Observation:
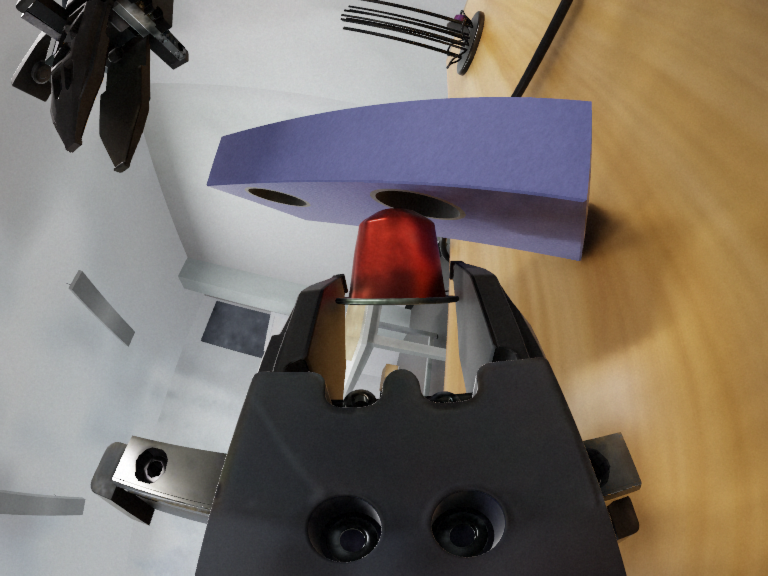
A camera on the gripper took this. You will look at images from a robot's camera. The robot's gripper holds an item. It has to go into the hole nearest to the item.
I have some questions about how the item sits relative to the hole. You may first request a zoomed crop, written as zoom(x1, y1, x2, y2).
zoom(290, 110, 520, 340)
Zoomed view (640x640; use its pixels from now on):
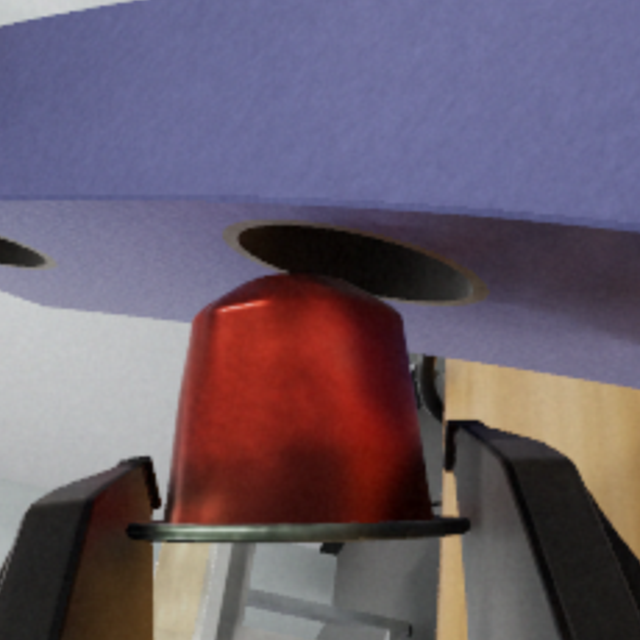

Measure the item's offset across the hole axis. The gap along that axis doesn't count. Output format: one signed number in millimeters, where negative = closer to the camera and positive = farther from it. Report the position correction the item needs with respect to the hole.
4

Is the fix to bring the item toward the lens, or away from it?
Away from the lens, 4 mm.

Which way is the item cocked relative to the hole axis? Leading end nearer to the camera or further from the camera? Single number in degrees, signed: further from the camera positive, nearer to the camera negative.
1

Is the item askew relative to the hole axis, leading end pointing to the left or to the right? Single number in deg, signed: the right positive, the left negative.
-14

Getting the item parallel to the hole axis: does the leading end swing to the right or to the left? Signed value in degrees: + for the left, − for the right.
-14

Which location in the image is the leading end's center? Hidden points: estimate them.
[293, 284]

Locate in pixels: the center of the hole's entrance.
[355, 266]

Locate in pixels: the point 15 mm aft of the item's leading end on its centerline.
[296, 420]

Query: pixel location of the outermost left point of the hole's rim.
[237, 239]

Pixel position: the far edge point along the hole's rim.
[346, 289]

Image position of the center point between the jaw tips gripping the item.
[301, 461]

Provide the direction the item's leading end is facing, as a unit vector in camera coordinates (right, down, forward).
[-0.02, -1.00, 0.00]

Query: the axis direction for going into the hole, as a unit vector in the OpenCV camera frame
[0.22, -0.97, -0.02]

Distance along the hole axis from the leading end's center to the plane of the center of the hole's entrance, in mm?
5 mm

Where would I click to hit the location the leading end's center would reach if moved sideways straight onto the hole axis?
[346, 304]

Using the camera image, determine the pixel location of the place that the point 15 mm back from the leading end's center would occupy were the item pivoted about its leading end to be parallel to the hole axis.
[263, 417]

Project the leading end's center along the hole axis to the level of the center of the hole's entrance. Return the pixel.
[303, 245]

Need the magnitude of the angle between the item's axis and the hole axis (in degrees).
14 deg
